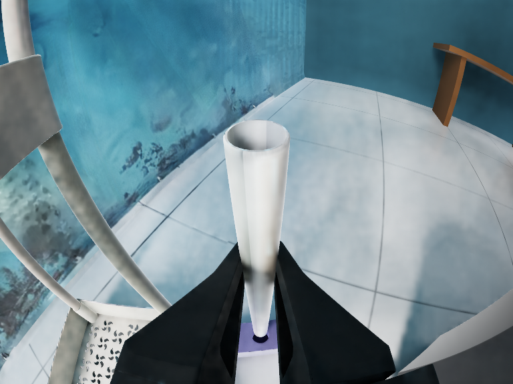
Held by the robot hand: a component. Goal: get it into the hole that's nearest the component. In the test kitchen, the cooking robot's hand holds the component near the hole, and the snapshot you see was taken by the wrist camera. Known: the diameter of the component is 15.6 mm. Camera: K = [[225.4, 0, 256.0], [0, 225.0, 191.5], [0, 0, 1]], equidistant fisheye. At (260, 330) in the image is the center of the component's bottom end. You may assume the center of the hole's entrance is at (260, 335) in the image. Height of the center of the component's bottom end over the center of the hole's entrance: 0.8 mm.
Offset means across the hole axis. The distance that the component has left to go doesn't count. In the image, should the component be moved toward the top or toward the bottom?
Bottom

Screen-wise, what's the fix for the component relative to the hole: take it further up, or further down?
Take it further down on the screen.

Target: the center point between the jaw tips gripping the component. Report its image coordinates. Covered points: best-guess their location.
(259, 250)

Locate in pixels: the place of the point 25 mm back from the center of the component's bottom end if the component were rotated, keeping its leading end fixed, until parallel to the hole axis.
(260, 325)

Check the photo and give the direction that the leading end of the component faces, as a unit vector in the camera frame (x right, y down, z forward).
[0.02, 0.70, 0.71]

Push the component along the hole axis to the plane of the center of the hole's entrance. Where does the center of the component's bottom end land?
(260, 330)

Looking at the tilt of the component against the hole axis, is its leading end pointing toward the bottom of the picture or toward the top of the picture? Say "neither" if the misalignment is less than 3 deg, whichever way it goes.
Up

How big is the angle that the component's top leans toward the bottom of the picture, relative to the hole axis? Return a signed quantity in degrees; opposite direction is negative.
4
